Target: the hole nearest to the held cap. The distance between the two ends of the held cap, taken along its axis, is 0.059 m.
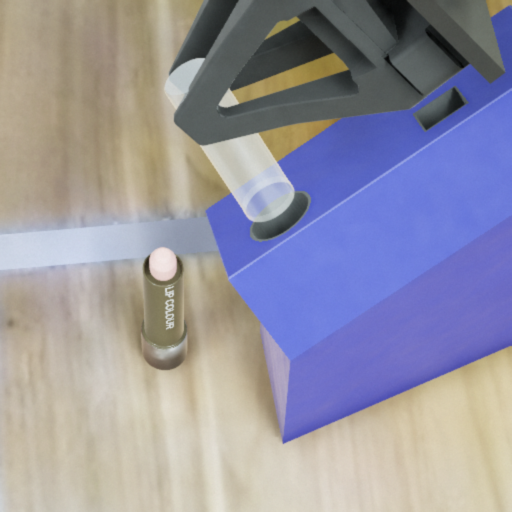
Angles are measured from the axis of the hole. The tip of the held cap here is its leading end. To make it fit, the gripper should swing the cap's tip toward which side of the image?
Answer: Right
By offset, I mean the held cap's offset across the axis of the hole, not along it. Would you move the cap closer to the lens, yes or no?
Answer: No
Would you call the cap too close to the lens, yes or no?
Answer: Yes
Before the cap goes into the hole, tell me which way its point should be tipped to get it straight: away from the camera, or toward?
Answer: Toward
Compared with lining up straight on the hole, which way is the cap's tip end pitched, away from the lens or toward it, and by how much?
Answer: Away from the lens, 8.4°
